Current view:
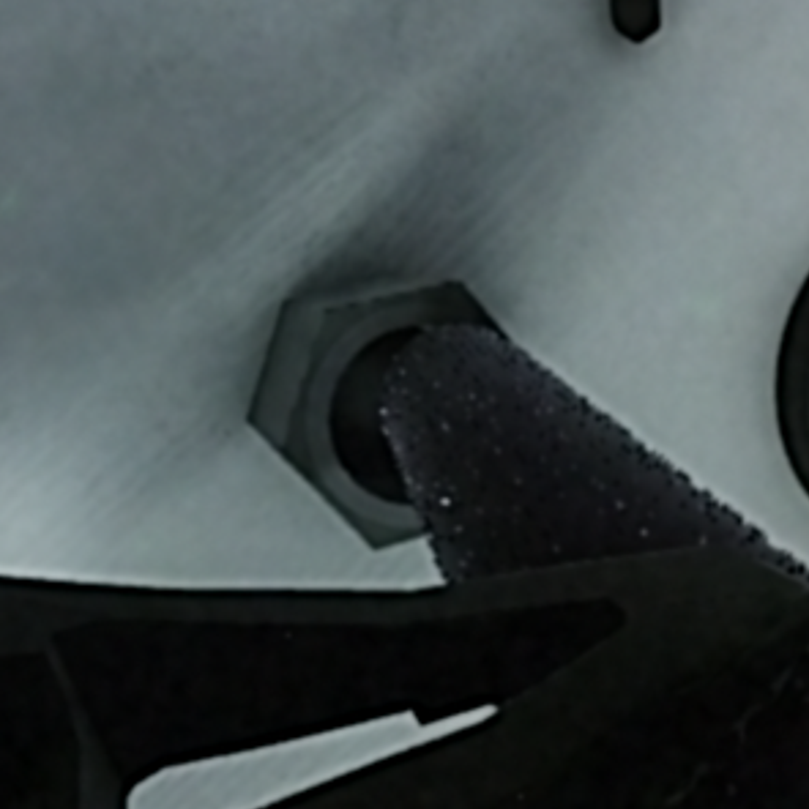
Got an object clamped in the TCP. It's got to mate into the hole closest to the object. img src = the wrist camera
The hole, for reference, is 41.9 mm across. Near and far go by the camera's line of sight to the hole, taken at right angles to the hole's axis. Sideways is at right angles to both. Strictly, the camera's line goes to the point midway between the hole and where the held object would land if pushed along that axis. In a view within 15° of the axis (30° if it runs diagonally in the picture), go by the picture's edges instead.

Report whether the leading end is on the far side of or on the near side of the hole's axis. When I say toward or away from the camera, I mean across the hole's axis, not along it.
Far side
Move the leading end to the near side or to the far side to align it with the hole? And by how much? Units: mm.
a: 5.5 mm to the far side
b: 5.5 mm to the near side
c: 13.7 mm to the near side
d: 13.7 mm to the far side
b
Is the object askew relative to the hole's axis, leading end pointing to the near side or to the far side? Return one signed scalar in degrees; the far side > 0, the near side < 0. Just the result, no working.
6
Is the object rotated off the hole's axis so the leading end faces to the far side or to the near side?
Far side
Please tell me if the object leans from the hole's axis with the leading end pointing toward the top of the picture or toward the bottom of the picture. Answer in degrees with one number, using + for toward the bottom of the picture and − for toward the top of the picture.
-10
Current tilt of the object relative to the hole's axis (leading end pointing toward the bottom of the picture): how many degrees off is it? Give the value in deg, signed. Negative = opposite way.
-10
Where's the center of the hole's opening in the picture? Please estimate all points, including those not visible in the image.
[417, 416]
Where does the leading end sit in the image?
[455, 397]
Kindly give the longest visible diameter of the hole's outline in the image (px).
182
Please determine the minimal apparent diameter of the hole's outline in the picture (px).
169
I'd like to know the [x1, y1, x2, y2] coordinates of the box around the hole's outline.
[329, 325, 501, 505]
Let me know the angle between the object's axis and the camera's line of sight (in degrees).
18
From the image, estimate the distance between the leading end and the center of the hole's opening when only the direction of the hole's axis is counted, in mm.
3.3
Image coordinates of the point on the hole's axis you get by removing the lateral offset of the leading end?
[422, 418]
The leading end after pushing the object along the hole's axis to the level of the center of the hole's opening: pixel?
[450, 395]
